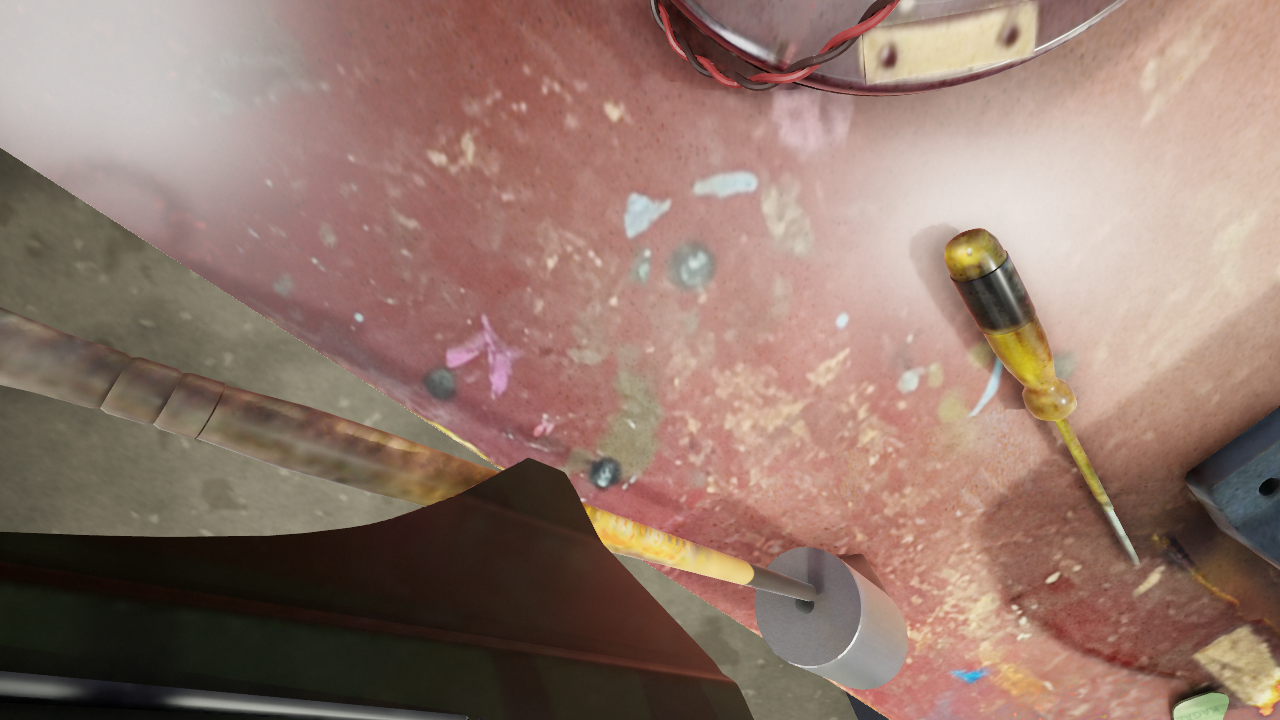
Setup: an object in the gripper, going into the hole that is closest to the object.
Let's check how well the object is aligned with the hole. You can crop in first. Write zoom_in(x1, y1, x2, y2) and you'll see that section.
zoom_in(750, 540, 850, 640)
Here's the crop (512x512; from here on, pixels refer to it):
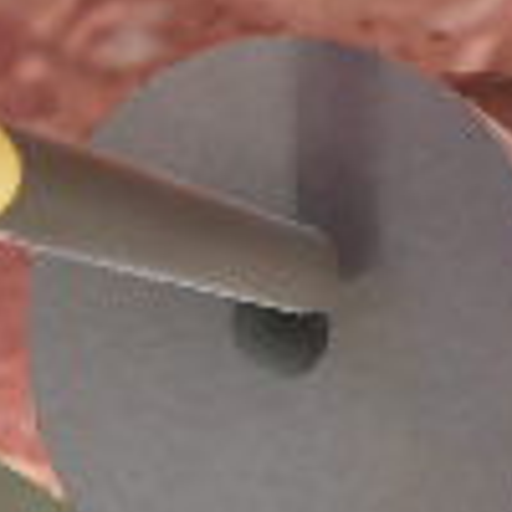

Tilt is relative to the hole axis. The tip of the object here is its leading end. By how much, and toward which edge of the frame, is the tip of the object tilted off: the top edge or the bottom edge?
7° toward the top edge

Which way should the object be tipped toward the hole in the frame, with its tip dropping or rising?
dropping

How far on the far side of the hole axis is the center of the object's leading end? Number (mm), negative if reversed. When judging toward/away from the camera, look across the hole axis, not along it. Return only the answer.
-2.9

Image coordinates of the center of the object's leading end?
[312, 273]

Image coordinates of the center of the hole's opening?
[280, 323]

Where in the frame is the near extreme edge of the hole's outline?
[325, 350]

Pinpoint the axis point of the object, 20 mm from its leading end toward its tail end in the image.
[190, 235]

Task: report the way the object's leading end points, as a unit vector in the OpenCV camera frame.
[0.68, 0.41, 0.61]

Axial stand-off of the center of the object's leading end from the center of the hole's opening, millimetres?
4.4 mm

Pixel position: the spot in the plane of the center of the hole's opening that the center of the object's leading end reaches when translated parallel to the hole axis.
[334, 286]

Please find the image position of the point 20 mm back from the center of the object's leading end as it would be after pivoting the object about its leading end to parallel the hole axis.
[205, 207]
